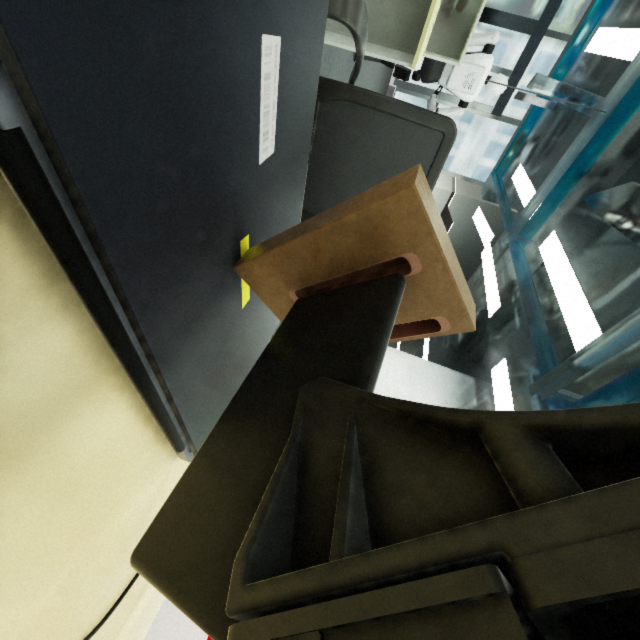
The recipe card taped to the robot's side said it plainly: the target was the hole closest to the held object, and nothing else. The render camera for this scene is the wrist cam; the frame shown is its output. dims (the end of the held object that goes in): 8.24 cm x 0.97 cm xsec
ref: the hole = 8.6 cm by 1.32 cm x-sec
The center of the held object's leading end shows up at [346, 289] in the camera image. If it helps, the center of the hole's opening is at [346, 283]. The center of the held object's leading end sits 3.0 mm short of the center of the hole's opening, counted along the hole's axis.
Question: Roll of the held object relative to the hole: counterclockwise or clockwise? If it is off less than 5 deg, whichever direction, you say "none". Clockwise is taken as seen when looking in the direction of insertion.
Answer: none

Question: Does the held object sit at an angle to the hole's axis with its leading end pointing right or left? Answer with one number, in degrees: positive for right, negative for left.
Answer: +3.5

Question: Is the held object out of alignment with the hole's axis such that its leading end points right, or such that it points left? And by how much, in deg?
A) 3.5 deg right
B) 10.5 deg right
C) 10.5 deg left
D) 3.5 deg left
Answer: A
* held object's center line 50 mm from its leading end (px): [317, 346]
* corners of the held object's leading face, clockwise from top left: [298, 297], [401, 269], [407, 280], [304, 305]
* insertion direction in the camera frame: [0.32, -0.72, 0.62]
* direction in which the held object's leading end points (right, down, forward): [0.37, -0.68, 0.63]
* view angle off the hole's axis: 43.0 deg
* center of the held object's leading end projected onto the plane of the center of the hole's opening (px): [347, 286]
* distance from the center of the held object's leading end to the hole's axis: 2.9 mm
